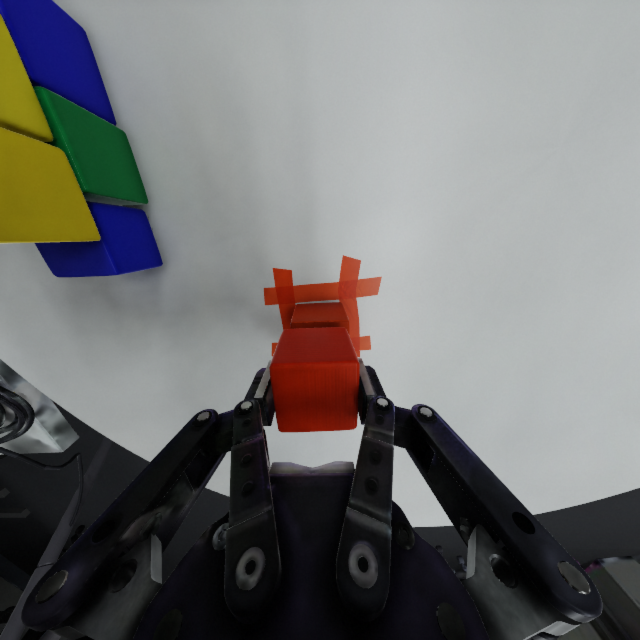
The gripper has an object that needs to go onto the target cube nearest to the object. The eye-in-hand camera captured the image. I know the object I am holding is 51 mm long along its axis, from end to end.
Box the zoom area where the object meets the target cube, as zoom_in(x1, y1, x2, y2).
zoom_in(250, 280, 380, 410)
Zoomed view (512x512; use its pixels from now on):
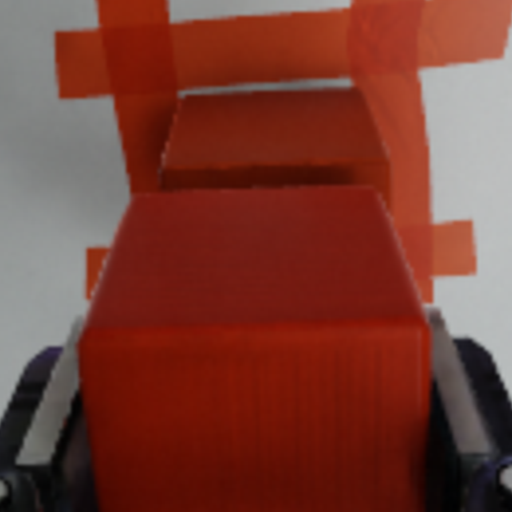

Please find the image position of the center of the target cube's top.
(279, 267)

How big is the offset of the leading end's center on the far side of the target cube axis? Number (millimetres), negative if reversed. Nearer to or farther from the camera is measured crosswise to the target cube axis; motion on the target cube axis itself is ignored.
1.2

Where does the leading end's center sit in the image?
(259, 298)

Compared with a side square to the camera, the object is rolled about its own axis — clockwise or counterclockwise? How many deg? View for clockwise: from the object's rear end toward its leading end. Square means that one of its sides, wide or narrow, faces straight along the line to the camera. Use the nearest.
counterclockwise, 3°

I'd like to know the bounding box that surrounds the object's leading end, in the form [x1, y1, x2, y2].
[127, 181, 381, 402]

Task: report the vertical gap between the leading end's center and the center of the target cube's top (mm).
9.9 mm

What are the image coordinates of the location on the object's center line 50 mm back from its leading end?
(256, 474)

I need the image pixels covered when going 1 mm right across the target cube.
4.6

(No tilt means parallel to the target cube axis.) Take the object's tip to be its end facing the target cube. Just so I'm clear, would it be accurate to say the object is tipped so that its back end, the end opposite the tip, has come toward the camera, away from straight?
Yes

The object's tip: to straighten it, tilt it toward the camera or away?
Toward, by 3°.

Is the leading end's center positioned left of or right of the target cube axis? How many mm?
left, 4.2 mm

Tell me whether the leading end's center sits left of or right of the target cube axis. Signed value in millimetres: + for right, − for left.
-4.2

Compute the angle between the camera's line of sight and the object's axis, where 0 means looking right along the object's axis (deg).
30°

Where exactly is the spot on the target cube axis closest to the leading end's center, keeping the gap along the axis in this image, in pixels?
(280, 293)

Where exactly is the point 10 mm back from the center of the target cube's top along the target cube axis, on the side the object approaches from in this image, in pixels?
(280, 293)
